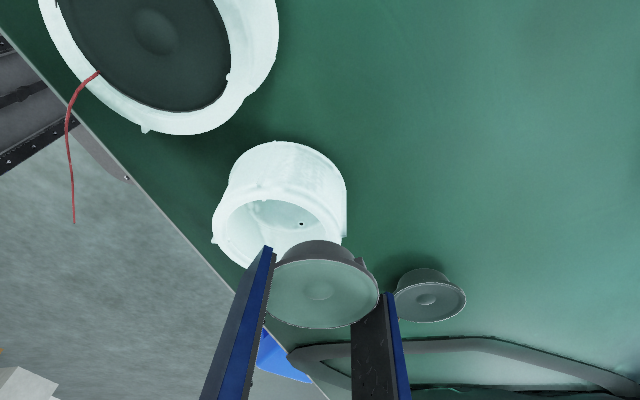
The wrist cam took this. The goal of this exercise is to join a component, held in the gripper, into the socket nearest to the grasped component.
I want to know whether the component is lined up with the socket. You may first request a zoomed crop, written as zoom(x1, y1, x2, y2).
zoom(160, 80, 440, 360)
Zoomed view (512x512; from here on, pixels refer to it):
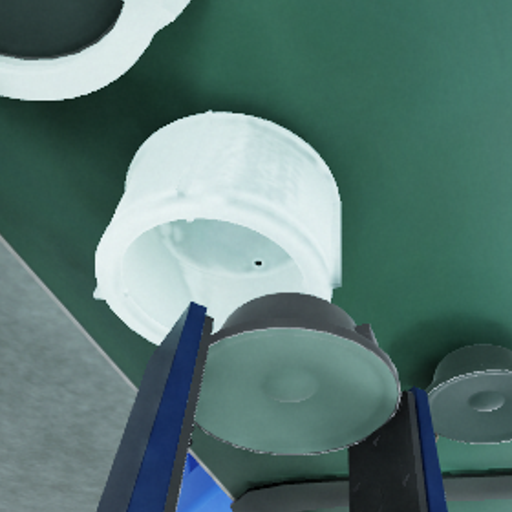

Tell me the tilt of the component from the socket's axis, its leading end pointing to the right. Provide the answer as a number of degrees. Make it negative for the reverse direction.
-2.4

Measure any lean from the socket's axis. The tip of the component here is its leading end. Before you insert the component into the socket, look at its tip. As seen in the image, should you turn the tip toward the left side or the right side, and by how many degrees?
The right side, 2.4 degrees

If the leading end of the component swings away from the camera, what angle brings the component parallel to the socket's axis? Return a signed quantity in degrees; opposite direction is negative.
-1.1

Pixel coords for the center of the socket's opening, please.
[212, 291]

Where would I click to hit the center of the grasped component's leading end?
[290, 332]

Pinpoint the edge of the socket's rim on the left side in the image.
[118, 277]

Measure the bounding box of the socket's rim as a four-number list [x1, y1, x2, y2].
[119, 220, 306, 349]

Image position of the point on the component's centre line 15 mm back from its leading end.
[288, 382]

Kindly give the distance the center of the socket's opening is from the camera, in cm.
14.7 cm

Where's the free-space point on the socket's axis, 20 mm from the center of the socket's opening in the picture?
[197, 354]

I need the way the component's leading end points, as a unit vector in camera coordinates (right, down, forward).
[0.02, -0.63, 0.78]

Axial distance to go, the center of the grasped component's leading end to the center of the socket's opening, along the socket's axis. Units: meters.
0.008 m

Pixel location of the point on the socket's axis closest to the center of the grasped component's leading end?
[207, 314]

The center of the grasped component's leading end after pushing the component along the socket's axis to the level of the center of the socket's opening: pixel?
[292, 309]
